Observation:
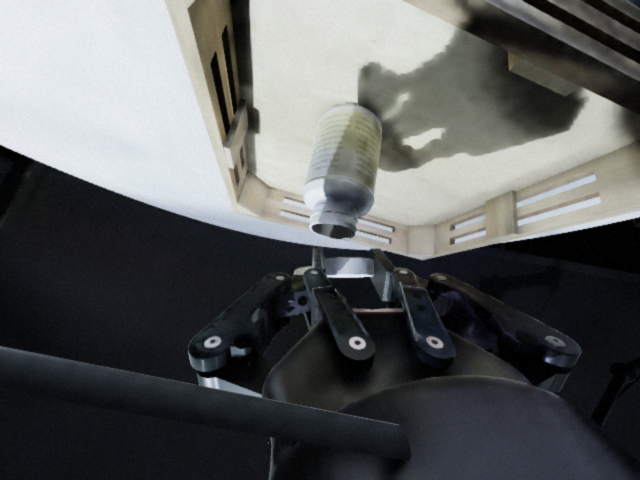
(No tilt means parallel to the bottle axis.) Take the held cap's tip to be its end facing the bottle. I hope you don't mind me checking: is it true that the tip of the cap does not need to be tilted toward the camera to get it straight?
Yes
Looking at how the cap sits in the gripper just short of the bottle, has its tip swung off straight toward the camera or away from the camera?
Its tip has swung 5° toward the camera.
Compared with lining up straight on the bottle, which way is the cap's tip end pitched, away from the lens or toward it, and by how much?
Toward the lens, 5°
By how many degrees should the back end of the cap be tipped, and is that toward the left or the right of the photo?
10°, toward the left.
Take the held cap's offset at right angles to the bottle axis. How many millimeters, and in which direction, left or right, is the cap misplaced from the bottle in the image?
14.1 mm, right
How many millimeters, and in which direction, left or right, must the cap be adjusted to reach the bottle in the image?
14.1 mm, left
